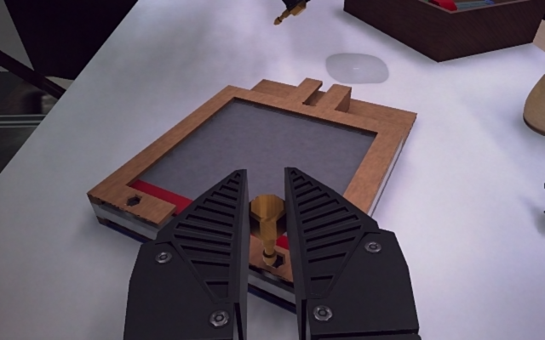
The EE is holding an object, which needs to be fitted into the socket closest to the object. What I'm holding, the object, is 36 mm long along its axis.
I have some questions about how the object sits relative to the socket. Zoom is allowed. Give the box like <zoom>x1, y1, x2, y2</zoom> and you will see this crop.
<zoom>240, 220, 340, 320</zoom>
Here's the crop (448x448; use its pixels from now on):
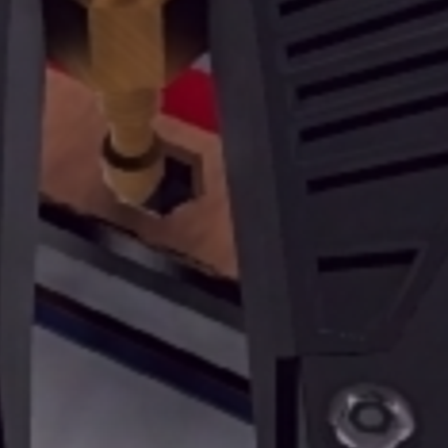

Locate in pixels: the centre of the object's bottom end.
(134, 196)

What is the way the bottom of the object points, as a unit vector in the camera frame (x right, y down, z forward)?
[0.03, 0.78, 0.63]

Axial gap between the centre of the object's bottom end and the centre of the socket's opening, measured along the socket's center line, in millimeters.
2.2 mm

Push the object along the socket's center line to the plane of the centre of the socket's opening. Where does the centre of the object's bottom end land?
(135, 210)

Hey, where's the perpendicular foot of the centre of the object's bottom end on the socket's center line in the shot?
(159, 163)

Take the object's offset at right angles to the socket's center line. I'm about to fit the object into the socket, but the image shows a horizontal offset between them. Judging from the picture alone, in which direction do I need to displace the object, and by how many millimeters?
Right, 2.6 mm.

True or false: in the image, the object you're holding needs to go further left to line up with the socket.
False

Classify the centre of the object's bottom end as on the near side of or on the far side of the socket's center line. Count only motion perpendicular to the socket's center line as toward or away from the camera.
Near side

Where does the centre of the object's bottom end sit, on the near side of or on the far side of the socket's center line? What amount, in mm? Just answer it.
Near side, 4.1 mm
